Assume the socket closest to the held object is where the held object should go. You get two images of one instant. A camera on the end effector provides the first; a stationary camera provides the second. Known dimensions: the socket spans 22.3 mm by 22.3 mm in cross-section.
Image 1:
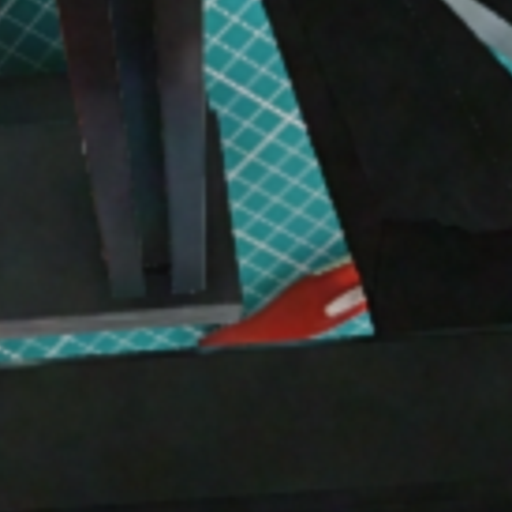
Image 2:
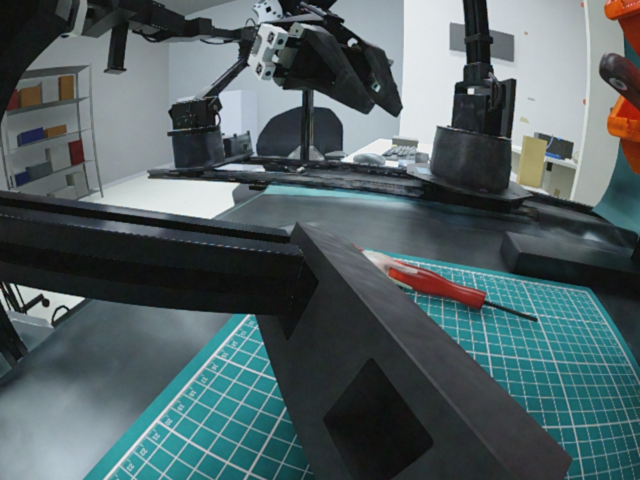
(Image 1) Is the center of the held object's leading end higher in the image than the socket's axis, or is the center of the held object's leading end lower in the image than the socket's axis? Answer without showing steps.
Lower
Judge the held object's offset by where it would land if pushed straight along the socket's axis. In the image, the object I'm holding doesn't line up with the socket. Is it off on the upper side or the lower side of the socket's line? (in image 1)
lower
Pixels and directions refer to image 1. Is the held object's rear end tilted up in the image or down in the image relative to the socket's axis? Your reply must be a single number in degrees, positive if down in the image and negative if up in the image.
-10
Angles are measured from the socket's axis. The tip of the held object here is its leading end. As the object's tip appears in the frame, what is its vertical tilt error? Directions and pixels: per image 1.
Tip tilted down
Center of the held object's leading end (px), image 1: x=155, y=245
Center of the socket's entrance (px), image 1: x=149, y=220
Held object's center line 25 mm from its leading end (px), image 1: x=149, y=191
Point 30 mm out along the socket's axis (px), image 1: x=143, y=179
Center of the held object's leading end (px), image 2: x=285, y=270
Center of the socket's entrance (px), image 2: x=291, y=292
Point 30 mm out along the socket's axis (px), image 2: x=197, y=269
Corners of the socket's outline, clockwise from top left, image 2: x=295, y=246, x=319, y=282, x=287, y=342, x=270, y=299
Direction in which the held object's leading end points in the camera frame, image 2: [0.89, 0.12, 0.44]
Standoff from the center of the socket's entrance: 5 mm
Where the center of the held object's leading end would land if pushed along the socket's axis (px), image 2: x=298, y=274
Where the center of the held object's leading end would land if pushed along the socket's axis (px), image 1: x=155, y=250
